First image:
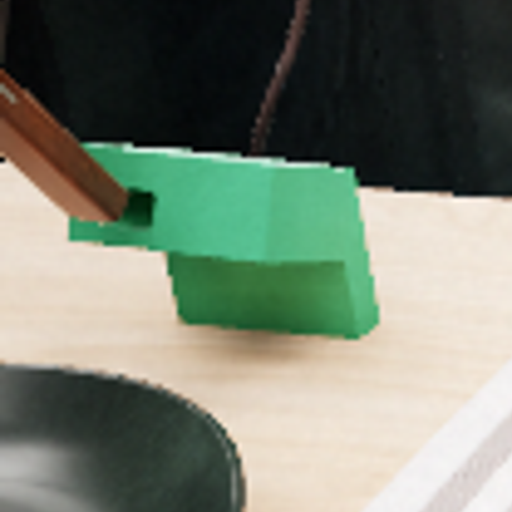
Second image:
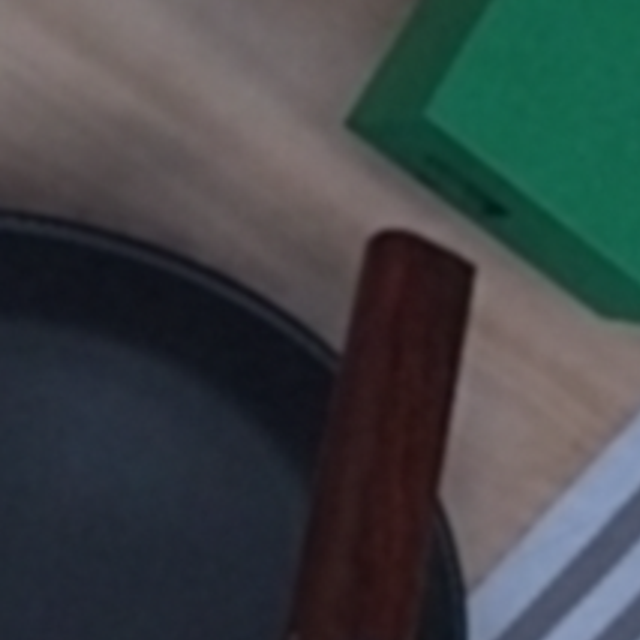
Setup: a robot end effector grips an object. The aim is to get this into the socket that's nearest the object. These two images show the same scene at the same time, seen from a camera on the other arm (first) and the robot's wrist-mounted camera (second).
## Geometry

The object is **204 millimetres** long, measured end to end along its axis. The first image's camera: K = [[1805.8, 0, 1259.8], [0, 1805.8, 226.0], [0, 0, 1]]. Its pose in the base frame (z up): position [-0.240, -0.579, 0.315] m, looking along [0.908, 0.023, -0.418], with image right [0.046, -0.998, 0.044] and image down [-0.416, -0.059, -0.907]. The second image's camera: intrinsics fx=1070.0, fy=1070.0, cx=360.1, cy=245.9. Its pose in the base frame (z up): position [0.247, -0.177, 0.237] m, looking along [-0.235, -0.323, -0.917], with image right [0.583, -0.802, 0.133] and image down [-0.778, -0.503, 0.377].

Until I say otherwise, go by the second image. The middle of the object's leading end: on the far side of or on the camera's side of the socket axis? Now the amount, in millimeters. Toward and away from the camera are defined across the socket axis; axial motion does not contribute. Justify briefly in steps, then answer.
The second image: leading end at (419, 251), socket at (457, 185)
The first image: leading end at (96, 205), socket at (125, 208)
Let g be the gap along the axis, d the offset away from the second image's camera, and s the offset to the right in the second image
s ≈ 0.1 mm
In the second image it looks 11.5 mm out along the axis: 0.96 g + 0.27 d = 11.5
In the first image it looks -0.5 mm across the axis (down is positive): 0.95 d - 0.33 s = -0.5
Solving: g = 12.1 mm, d = -0.5 mm
Answer: camera's side, 0.5 mm

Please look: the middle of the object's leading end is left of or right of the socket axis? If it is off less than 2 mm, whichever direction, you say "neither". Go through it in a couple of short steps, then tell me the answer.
Leading end at (419, 251), socket at (457, 185)
Gap along the axis ≈ 12.0 mm
Pushed straight in, it lands at (458, 185)
Its miss has a component of 0.8 px right
Scale that way ≈ 6.52 px/mm
Offset = 0.8 / 6.52 = 0.1 mm
Answer: neither

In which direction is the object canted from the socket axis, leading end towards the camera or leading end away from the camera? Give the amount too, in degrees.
away, 23 degrees

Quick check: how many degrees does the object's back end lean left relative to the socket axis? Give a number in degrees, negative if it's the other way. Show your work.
Leading end at (419, 251)
50 mm back along its center line: (357, 577)
If it were straight, that would be at (244, 546)
The difference has a component of 106.0 px right
At about 7.47 px/mm, that's 106.0 / 7.47 = 14.2 mm
Its back end leans asin(14.2 / 50) = 16° that way, so its leading end points left
Answer: -16
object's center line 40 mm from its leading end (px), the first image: (24, 136)
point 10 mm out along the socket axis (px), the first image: (101, 207)
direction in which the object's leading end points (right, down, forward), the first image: [-0.09, 0.45, 0.89]
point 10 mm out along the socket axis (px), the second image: (424, 240)
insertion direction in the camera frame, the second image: [0.51, -0.84, 0.18]
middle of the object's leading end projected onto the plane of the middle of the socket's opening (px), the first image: (125, 206)

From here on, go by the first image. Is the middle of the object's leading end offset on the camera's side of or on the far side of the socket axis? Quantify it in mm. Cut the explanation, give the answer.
0.0 mm
